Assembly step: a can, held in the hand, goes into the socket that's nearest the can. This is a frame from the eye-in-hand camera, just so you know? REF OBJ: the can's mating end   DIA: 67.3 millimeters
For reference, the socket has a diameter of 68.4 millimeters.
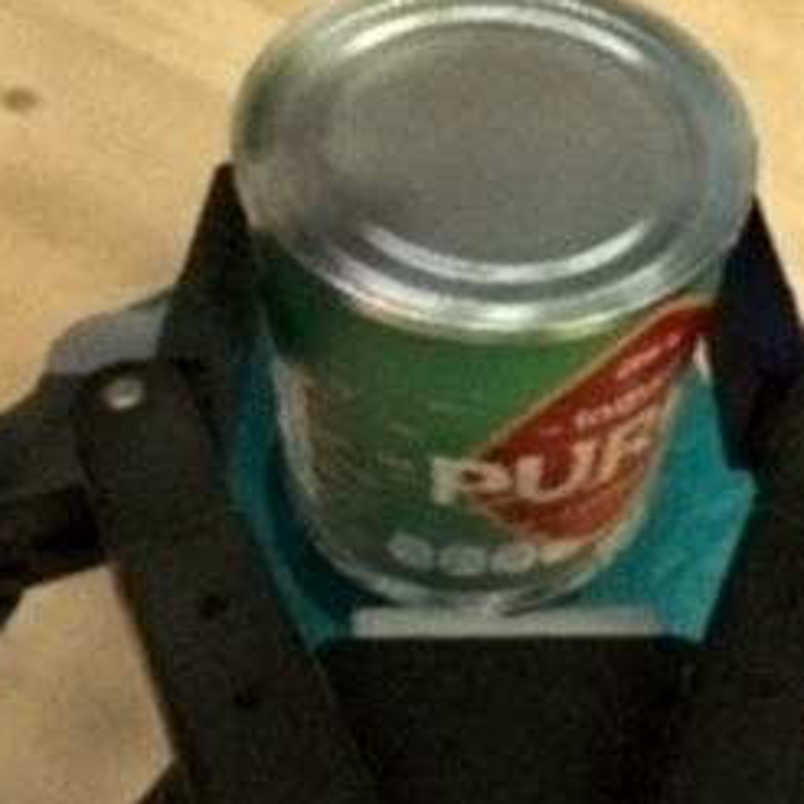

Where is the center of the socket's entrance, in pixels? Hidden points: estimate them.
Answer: [452, 463]
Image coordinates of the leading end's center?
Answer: [476, 428]
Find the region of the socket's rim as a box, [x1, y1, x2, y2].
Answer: [265, 291, 621, 658]
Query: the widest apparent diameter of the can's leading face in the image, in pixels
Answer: 380 px
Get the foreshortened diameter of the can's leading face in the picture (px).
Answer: 333 px
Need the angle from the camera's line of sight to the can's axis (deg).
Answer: 31°
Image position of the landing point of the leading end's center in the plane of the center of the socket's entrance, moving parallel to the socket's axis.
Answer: [459, 444]
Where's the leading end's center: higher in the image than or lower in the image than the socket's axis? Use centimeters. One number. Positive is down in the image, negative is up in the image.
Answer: -0.4
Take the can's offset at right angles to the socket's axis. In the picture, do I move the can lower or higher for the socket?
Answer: Move it lower in the picture.
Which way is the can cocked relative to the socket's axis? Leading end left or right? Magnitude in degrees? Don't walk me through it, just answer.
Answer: Right, 9°
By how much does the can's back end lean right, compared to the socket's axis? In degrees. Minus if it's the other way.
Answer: -9
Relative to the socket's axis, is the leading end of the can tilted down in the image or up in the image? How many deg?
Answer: Down, 20°
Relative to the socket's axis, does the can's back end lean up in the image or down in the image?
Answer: Up
